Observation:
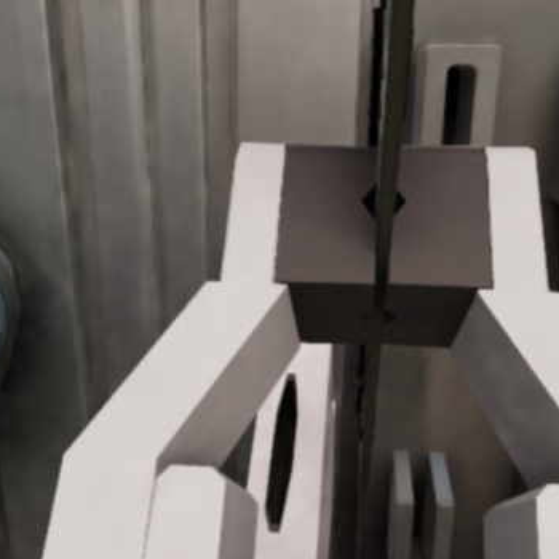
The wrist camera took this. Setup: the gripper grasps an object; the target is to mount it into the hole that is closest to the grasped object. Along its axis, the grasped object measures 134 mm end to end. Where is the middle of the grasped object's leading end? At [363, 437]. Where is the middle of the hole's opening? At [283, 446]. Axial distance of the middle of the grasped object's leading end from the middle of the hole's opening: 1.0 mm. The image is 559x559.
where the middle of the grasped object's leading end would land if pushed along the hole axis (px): [363, 439]
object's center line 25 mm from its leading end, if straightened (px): [367, 370]
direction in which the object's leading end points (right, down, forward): [0.03, 0.59, 0.81]
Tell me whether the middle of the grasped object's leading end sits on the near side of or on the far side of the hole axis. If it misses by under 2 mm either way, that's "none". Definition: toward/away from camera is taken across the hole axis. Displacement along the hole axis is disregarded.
none
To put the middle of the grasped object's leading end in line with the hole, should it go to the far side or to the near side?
near side
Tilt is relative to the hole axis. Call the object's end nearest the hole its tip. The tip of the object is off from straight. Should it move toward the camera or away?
toward
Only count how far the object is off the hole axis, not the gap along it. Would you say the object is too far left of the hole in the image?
No
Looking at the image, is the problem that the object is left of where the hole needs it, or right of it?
It's right of it.
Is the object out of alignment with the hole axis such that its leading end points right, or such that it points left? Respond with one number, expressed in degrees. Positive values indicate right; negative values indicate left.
0
